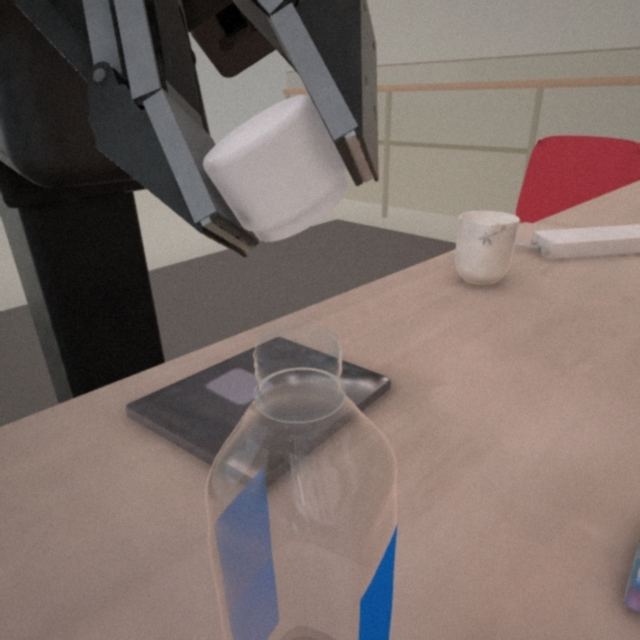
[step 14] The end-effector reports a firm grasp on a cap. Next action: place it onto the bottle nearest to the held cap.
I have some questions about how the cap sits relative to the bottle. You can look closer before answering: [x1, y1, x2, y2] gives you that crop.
[150, 60, 510, 420]
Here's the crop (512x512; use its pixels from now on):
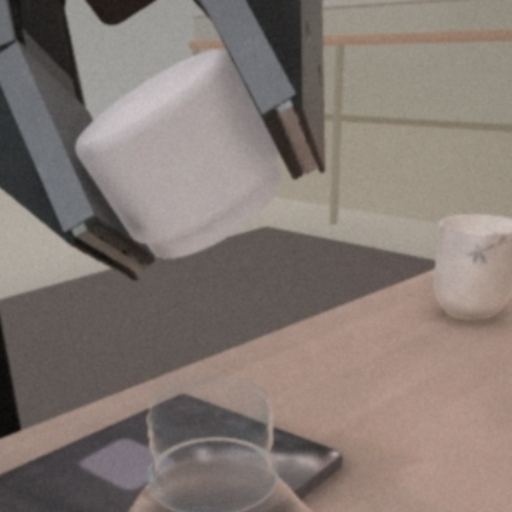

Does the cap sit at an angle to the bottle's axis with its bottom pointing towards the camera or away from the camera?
away

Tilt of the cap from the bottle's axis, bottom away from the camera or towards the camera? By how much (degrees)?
9° away

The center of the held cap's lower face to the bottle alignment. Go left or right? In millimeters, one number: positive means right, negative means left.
-2.9

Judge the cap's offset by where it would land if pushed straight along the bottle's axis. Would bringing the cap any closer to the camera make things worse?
No

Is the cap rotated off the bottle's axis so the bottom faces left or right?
right
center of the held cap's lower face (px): (216, 212)
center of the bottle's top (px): (210, 409)
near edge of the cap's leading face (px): (223, 240)
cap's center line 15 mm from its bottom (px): (175, 144)
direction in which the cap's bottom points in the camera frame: [0.48, 0.71, 0.52]

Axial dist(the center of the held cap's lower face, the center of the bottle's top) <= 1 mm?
no
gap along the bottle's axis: 40.9 mm
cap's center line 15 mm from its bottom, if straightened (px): (212, 130)
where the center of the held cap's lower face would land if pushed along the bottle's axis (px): (223, 399)
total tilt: 29°
